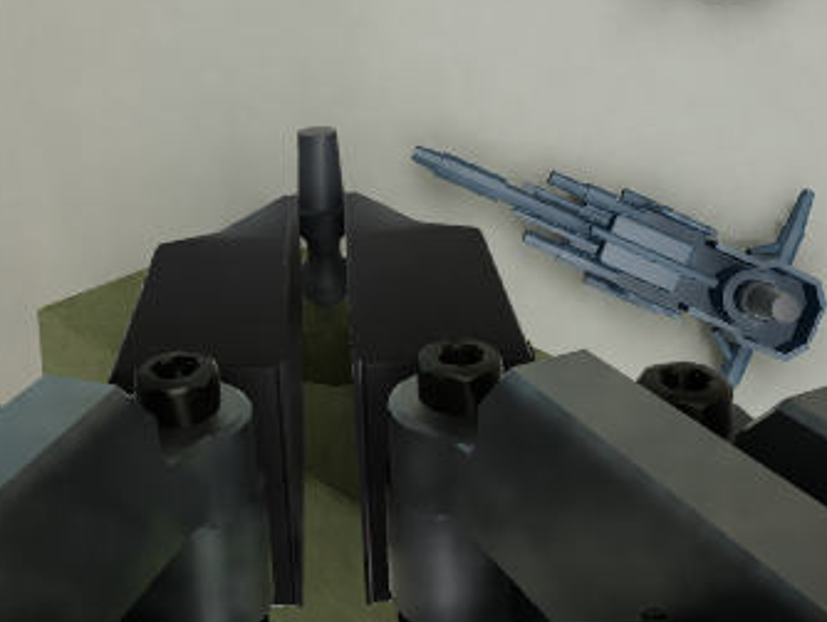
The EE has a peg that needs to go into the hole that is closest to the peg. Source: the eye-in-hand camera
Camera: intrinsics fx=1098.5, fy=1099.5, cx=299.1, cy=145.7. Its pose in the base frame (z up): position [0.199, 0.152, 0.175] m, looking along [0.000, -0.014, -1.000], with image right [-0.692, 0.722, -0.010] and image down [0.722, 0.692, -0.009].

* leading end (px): (327, 305)
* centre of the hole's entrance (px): (334, 356)
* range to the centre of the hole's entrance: 13.4 cm
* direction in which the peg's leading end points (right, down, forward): [0.06, 0.96, 0.27]
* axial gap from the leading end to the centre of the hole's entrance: 1.6 mm
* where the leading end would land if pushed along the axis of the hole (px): (327, 316)
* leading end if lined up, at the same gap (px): (334, 344)
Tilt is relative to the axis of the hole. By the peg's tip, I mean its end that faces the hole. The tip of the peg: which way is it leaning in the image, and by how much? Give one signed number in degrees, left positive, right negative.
-3.7°
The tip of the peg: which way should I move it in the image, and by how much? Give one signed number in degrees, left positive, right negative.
3.7°
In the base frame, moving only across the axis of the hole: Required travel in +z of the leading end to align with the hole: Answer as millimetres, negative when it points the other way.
9.3
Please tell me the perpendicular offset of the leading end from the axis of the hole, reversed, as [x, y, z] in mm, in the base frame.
[2.0, 2.8, 9.3]
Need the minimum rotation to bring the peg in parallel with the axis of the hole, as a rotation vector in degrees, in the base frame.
[-3, 2, -3]
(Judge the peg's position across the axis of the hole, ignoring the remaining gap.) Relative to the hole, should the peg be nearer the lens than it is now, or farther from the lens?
Nearer
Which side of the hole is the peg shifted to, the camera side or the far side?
The far side, 9.8 mm.
